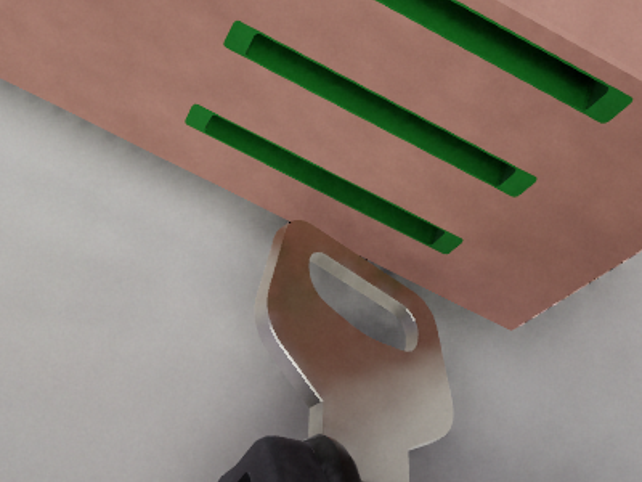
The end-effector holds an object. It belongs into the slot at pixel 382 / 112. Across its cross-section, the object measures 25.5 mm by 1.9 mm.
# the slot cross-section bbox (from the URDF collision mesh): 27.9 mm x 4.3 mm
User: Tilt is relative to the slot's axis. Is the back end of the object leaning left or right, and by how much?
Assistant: Right, 15.9°

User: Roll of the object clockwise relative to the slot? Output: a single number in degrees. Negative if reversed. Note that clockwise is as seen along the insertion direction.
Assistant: 22.4

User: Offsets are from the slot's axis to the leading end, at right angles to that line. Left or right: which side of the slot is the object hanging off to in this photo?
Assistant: right

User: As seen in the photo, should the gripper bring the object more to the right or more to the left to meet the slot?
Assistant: It should bring it more to the left.

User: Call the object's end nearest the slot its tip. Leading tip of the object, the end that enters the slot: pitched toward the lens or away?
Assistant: Away

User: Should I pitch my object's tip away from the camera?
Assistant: No.

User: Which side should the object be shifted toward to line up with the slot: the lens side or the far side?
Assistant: the lens side

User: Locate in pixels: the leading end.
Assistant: [359, 262]

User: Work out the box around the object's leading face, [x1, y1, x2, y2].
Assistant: [278, 209, 433, 310]

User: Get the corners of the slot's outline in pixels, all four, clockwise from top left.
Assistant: [256, 31], [518, 169], [498, 187], [244, 54]

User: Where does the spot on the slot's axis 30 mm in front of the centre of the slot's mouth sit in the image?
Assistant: [266, 398]

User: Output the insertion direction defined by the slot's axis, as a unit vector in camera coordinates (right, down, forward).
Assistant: [0.30, -0.80, 0.52]

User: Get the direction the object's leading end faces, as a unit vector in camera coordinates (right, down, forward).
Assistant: [-0.03, -0.71, 0.70]
